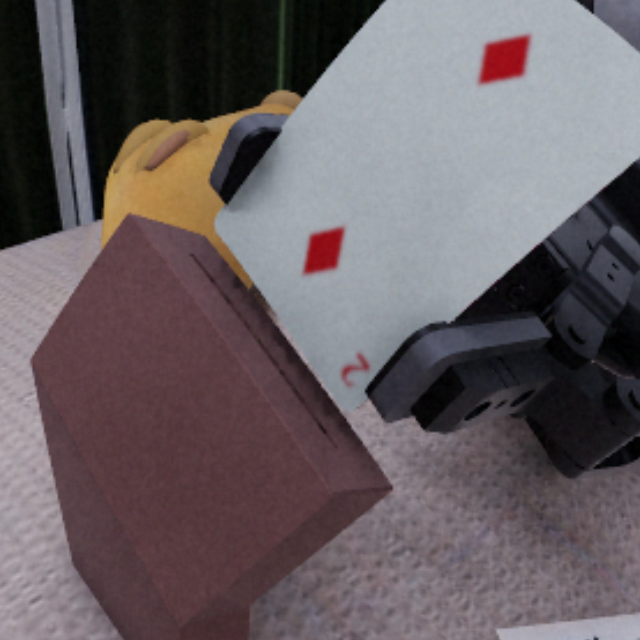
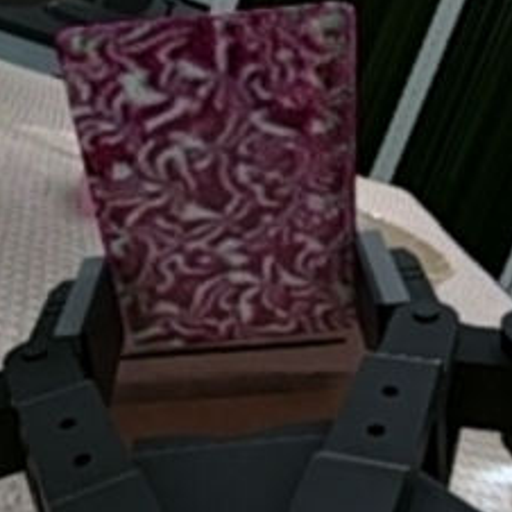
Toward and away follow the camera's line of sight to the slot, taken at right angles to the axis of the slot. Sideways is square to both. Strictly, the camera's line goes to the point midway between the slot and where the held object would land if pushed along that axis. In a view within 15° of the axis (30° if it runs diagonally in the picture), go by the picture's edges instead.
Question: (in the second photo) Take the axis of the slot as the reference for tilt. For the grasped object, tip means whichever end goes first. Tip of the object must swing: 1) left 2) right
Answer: 1
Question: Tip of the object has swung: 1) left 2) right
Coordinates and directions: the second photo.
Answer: 2
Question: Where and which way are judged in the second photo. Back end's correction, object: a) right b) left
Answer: a
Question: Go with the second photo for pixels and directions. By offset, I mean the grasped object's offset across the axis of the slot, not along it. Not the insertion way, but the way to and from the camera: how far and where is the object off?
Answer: 1.6 mm too close to the camera
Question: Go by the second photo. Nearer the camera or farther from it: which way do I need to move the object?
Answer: Farther from it.
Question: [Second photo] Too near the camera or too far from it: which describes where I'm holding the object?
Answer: Too near the camera.
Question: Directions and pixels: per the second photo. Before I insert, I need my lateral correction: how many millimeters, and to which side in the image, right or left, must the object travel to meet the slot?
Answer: 2.9 mm, left
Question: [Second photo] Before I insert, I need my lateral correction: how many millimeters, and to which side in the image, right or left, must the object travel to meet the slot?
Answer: 2.9 mm, left
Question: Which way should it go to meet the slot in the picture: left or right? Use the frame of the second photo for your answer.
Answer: Left
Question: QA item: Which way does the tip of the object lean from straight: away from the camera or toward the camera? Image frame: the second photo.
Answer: The tip leans 8° toward the camera.
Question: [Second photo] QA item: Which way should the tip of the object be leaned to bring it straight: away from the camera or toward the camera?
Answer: The tip should be leaned 8° away from the camera.
